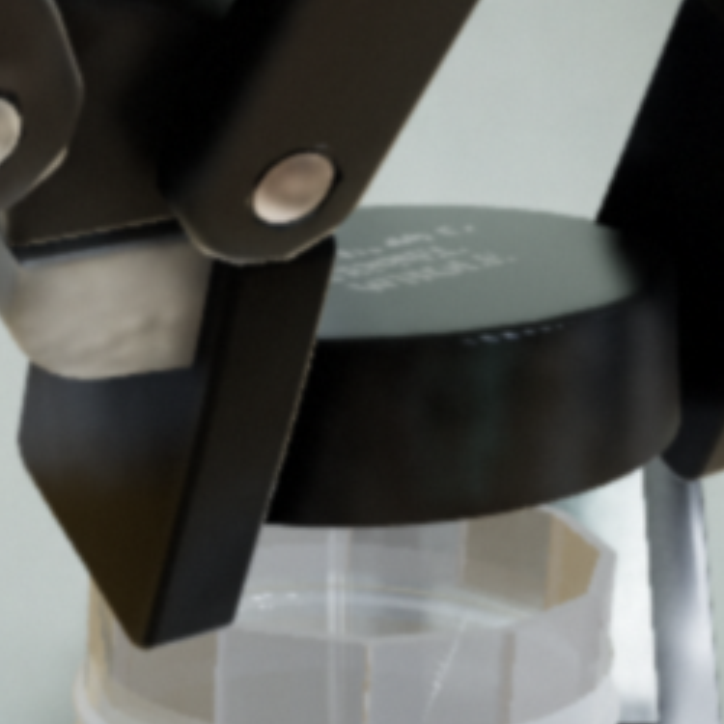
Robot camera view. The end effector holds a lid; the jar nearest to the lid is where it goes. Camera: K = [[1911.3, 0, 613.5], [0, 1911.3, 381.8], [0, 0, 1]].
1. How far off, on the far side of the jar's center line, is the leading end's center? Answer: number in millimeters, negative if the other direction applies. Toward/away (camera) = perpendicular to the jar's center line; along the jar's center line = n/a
4.9

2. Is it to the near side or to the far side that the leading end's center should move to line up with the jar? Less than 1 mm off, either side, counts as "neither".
Near side

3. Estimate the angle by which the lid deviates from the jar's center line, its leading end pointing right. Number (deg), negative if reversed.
6

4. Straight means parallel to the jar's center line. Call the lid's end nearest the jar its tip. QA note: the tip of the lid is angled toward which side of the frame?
Right

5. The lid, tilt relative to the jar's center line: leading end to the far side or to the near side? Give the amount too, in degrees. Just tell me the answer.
2° to the far side

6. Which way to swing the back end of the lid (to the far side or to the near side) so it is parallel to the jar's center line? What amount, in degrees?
2° to the far side
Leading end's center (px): x=388, y=423
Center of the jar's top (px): x=359, y=545
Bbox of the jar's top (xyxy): [94, 469, 614, 642]
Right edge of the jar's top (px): x=615, y=557
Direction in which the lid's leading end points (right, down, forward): [0.01, 0.96, 0.29]
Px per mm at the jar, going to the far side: 4.2
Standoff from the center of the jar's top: 8.8 mm
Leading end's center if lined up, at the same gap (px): x=366, y=439
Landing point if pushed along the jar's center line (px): x=382, y=526
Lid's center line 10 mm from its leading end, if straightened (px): x=396, y=303
